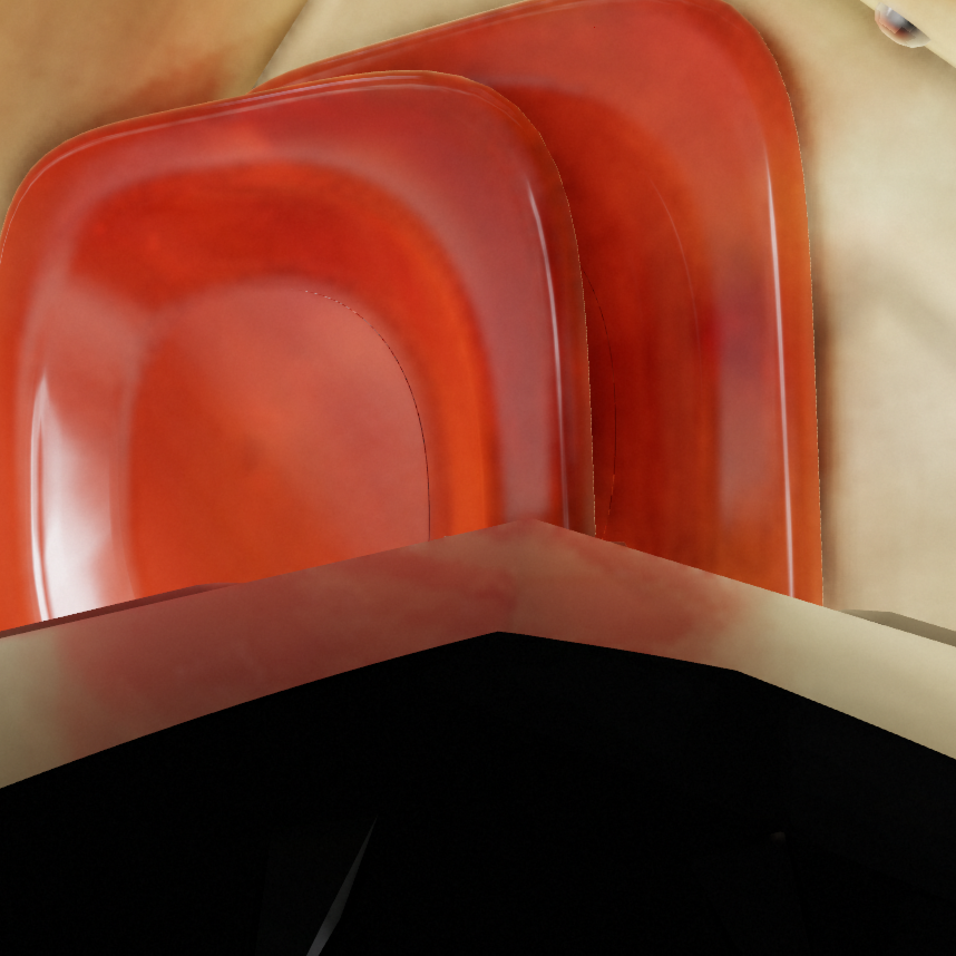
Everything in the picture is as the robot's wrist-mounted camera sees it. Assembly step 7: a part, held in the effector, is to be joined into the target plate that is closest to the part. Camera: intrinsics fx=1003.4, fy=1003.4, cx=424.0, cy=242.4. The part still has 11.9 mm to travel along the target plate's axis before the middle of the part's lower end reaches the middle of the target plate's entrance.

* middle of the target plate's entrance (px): x=394, y=416
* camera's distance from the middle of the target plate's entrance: 19.8 cm
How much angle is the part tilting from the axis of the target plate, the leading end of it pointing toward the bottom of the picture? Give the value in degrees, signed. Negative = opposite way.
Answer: -6
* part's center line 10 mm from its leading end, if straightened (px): x=228, y=489
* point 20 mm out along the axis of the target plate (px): x=319, y=416
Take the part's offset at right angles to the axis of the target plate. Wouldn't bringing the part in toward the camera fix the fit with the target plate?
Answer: Yes
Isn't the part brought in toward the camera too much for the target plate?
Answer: No
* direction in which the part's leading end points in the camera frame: [0.57, 0.05, 0.82]
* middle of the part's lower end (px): x=269, y=486
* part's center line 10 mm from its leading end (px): x=232, y=494
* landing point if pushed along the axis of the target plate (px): x=313, y=483
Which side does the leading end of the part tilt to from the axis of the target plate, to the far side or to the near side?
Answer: far side
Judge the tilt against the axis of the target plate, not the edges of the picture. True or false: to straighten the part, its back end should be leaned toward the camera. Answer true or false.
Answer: false
